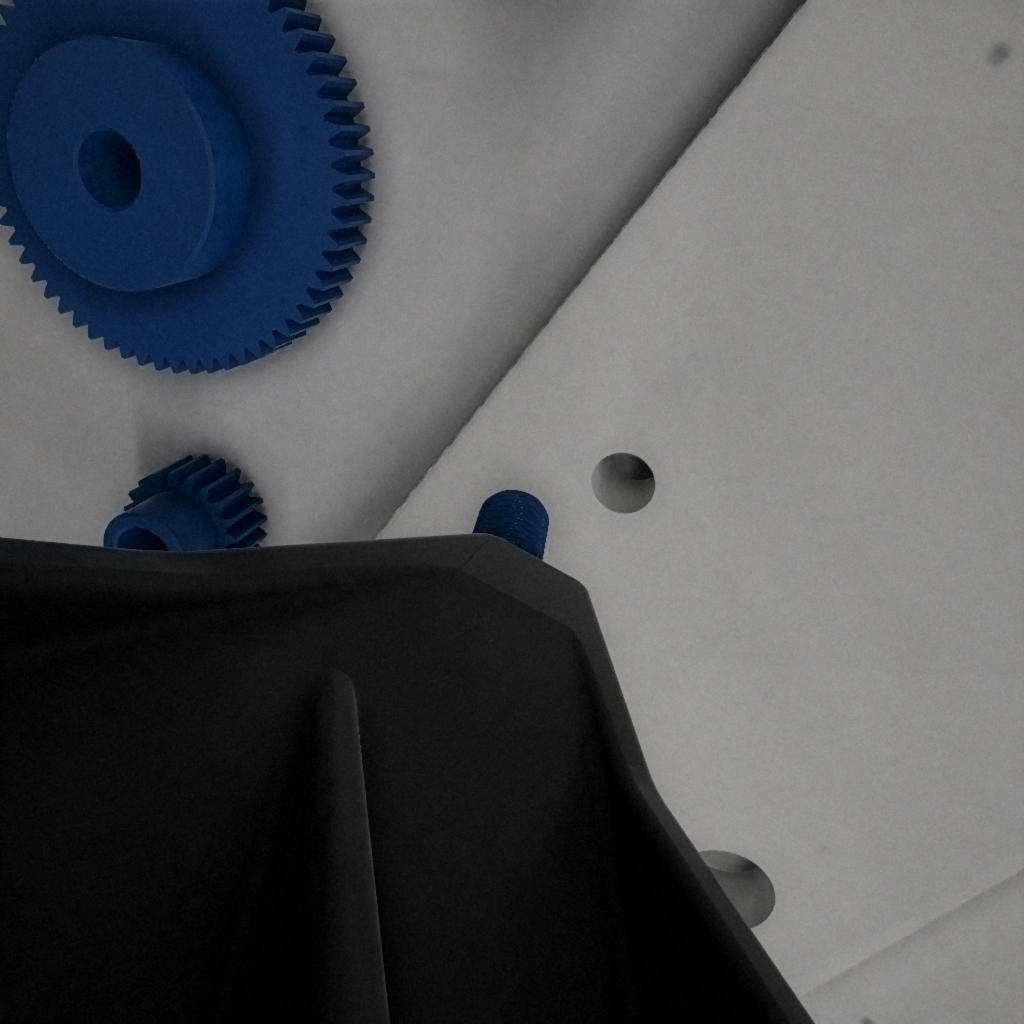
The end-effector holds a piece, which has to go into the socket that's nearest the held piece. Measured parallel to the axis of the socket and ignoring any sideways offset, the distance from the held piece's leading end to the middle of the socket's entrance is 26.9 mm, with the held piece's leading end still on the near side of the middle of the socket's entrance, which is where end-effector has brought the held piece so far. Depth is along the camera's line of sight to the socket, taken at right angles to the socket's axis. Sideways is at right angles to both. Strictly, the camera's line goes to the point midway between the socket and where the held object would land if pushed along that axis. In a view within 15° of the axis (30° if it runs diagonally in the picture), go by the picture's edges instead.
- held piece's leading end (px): (513, 519)
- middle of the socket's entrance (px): (622, 483)
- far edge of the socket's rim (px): (607, 508)
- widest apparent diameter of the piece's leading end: 70 px
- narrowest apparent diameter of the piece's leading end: 61 px
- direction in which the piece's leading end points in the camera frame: [0.13, -0.47, 0.87]
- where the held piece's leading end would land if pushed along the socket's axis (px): (565, 449)
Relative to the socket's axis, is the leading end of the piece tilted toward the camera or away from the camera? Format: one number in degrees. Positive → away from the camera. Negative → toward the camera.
-1
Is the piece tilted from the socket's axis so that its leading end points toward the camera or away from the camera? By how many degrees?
1 degree toward
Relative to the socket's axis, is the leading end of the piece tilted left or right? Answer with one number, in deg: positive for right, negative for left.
-11
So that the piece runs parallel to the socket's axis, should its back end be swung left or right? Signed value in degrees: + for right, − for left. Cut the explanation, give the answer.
-11
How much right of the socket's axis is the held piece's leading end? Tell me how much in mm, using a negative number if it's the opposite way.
-9.5
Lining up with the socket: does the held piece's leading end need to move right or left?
right
